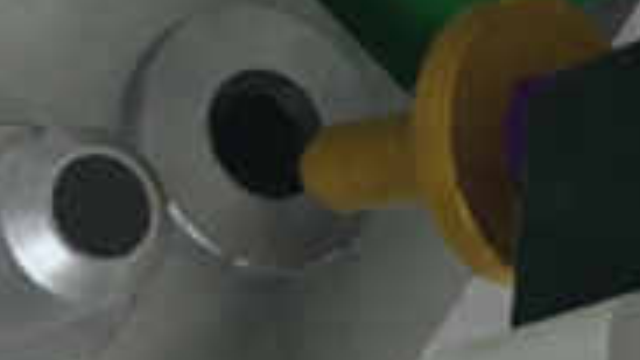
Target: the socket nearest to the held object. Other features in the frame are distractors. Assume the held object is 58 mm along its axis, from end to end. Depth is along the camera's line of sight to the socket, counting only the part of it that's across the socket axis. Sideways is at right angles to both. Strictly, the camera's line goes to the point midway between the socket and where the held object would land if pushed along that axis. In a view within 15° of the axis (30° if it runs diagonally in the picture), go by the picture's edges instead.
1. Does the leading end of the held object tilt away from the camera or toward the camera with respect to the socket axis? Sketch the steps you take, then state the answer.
Leading end at [318, 170]
20 mm back along its center line: [479, 148]
If it were straight, that would be at [447, 110]
The difference has a component of 16.0 px away from the camera
At about 9.32 px/mm, that's 16.0 / 9.32 = 1.7 mm
Its rear end leans asin(1.7 / 20) = 5° that way, so its leading end points toward the camera
So: Toward
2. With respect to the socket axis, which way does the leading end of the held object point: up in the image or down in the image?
Up
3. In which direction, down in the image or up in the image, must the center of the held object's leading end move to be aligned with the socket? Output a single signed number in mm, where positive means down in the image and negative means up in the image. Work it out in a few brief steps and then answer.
Leading end at [318, 170], socket at [267, 133]
Gap along the axis ≈ 7.4 mm
Pushed straight in, it lands at [276, 189]
Its miss has a component of 53.8 px down in the image
Scale that way ≈ 10.82 px/mm
Offset = 53.8 / 10.82 = 5.0 mm
So: -5.0
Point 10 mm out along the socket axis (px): [325, 105]
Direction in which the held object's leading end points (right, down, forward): [-0.76, 0.09, 0.65]
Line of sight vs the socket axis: 35°
